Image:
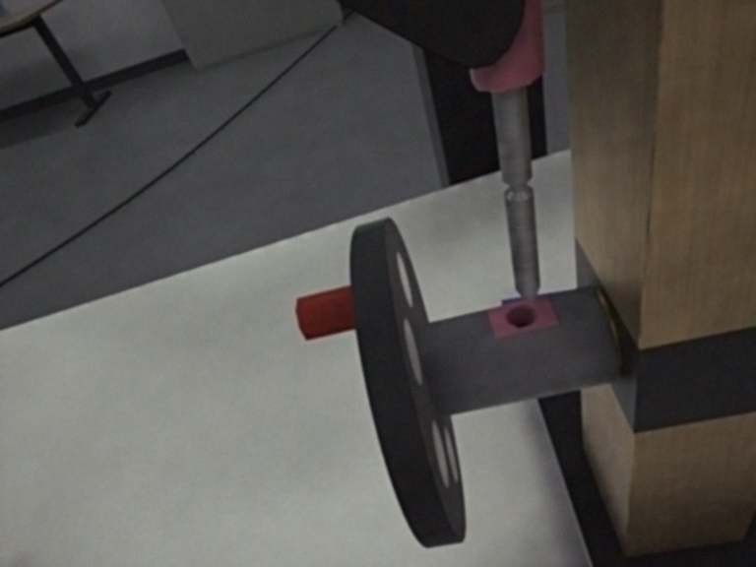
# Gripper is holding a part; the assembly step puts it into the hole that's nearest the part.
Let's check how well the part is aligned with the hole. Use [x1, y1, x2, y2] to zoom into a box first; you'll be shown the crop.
[450, 190, 640, 380]
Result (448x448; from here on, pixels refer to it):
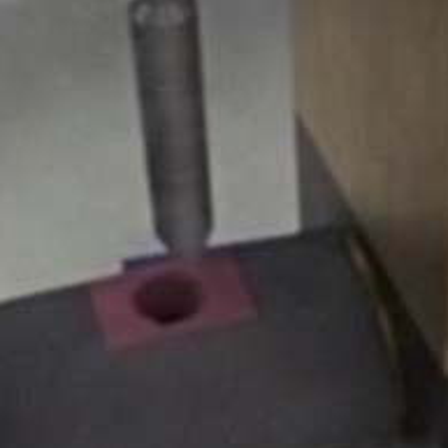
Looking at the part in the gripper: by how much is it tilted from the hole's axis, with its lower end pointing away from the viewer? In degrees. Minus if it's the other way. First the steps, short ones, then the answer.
Lower end at [185, 251]
30 mm back along its center line: [162, 11]
If it were straight, that would be at [155, 11]
The difference has a component of 1.3 px toward the viewer
At about 6.24 px/mm, that's 1.3 / 6.24 = 0.2 mm
Its back end leans asin(0.2 / 30) = 0° that way
Answer: 0
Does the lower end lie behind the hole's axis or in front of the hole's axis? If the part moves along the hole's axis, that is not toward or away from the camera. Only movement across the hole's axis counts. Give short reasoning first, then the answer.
Lower end at [185, 251], hole at [168, 297]
Gap along the axis ≈ 9.4 mm
Pushed straight in, it lands at [193, 312]
Its miss has a component of 17.6 px toward the viewer
Scale that way ≈ 6.62 px/mm
Offset = 17.6 / 6.62 = 2.7 mm
Answer: in front
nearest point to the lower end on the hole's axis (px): [160, 236]
